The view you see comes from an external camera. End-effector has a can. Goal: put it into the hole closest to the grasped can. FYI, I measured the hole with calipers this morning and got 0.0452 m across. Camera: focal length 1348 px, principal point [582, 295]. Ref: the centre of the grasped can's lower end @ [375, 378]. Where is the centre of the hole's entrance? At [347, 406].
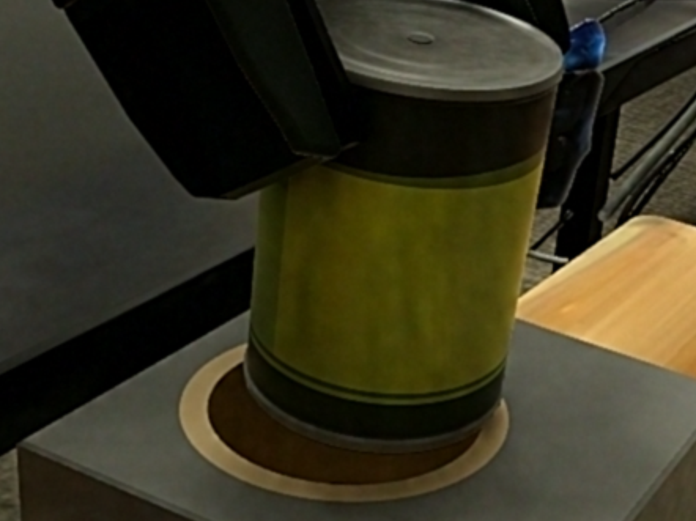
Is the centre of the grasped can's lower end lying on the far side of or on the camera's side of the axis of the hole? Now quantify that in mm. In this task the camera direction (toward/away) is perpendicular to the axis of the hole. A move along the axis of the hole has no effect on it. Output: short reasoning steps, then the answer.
Bottom at [375, 378], hole at [347, 406]
Gap along the axis ≈ 3.0 mm
Pushed straight in, it lands at [374, 393]
Its miss has a component of 14.7 px away from the camera
Scale that way ≈ 3.1 px/mm
Offset = 14.7 / 3.1 = 4.7 mm
Answer: 4.7 mm to the far side
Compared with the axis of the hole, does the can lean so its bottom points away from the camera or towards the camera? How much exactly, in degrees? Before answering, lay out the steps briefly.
Bottom at [375, 378]
50 mm back along its center line: [411, 102]
If it were straight, that would be at [396, 95]
The difference has a component of 4.7 px towards the camera
At about 2.11 px/mm, that's 4.7 / 2.11 = 2.2 mm
Its top leans asin(2.2 / 50) = 3° that way, so its bottom points away from the camera
Answer: 3° away
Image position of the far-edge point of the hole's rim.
[353, 341]
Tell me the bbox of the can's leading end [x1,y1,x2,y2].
[242, 312, 502, 455]
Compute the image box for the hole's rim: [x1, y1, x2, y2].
[207, 341, 483, 485]
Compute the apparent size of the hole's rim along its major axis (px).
276
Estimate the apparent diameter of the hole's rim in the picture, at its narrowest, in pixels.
144
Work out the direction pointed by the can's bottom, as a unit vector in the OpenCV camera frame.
[-0.18, 0.86, 0.47]
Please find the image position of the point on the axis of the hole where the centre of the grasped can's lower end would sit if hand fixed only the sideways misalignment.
[348, 391]
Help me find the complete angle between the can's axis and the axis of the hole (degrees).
4
